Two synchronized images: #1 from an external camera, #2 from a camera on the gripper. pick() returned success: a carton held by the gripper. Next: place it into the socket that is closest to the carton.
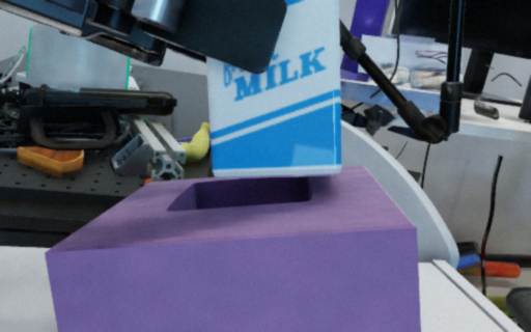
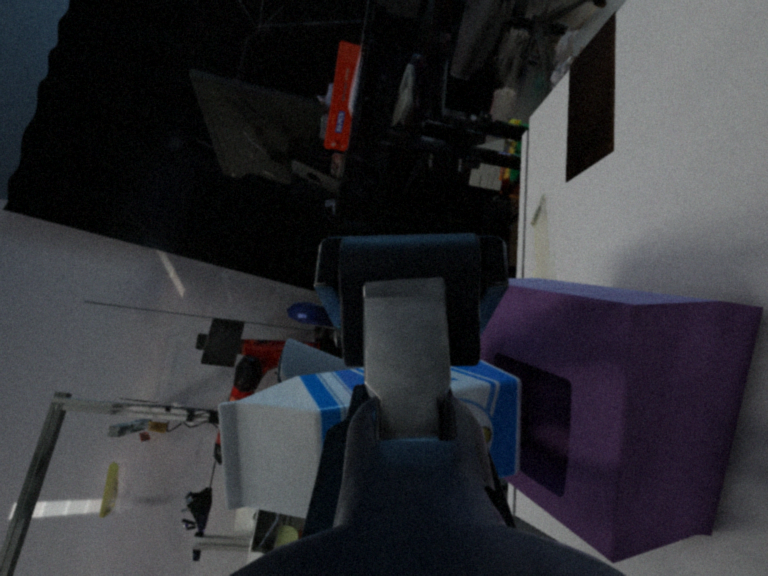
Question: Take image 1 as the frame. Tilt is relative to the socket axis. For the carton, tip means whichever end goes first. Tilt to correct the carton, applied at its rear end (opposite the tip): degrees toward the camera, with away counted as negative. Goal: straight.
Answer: 3°

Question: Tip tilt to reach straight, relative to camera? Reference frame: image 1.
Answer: 3° away from the camera.

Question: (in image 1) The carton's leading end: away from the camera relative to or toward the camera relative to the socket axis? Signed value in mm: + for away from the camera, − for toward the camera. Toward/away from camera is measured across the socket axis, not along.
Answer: -1.7

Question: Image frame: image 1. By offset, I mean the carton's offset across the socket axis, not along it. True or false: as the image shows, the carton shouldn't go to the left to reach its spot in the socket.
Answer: False

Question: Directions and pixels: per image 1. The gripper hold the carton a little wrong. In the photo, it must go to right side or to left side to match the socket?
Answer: Left side

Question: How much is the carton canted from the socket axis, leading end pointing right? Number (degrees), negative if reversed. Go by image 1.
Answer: -3

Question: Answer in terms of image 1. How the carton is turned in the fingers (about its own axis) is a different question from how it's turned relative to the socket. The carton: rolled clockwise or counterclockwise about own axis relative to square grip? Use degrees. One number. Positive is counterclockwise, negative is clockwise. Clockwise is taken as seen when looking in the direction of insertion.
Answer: -5
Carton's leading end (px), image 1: [279, 170]
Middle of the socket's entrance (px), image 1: [244, 190]
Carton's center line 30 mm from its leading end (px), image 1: [276, 79]
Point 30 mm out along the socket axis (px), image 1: [235, 101]
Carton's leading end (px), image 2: [494, 408]
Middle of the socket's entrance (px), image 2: [525, 419]
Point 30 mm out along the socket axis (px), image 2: [460, 429]
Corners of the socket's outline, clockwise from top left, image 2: [493, 351], [573, 381], [565, 502], [488, 448]
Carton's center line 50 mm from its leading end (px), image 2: [380, 429]
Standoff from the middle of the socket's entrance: 6.1 mm
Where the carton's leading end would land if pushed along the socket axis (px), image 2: [506, 407]
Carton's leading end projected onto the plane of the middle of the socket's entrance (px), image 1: [280, 188]

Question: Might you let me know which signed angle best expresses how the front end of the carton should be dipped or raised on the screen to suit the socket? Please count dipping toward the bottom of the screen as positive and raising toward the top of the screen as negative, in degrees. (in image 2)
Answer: +2°

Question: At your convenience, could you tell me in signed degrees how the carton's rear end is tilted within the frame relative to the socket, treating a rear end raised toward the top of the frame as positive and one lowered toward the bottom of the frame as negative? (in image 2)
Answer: -2°
